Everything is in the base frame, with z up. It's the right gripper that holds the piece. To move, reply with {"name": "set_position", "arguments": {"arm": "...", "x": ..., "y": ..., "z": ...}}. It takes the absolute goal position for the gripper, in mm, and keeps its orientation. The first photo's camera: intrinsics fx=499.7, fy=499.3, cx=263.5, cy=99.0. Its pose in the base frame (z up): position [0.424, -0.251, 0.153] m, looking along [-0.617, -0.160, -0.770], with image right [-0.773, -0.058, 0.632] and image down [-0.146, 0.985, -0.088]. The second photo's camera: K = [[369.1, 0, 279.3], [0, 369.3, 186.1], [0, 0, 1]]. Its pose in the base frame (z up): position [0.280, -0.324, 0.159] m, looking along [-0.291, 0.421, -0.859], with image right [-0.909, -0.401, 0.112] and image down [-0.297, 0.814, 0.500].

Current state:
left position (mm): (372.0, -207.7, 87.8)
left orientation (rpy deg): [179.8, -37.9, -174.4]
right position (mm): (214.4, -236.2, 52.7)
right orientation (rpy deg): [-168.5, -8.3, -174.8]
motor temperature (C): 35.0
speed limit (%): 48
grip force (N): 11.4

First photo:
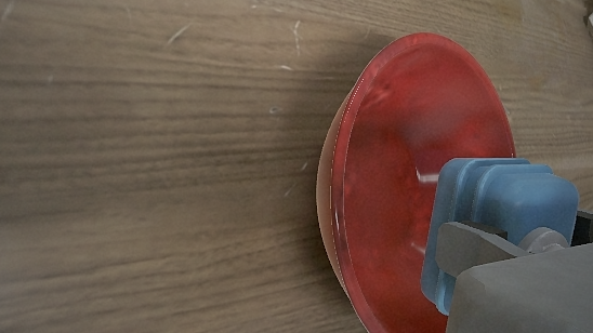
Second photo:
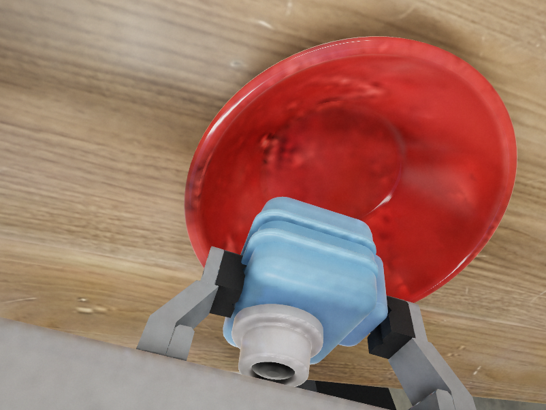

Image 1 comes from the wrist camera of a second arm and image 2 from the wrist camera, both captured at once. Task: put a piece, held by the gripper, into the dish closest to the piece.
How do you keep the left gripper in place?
{"name": "set_position", "arguments": {"arm": "left", "x": 372.0, "y": -207.7, "z": 87.8}}

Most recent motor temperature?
35.0 C

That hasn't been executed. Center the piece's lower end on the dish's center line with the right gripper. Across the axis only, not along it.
{"name": "set_position", "arguments": {"arm": "right", "x": 185.0, "y": -249.2, "z": 52.7}}
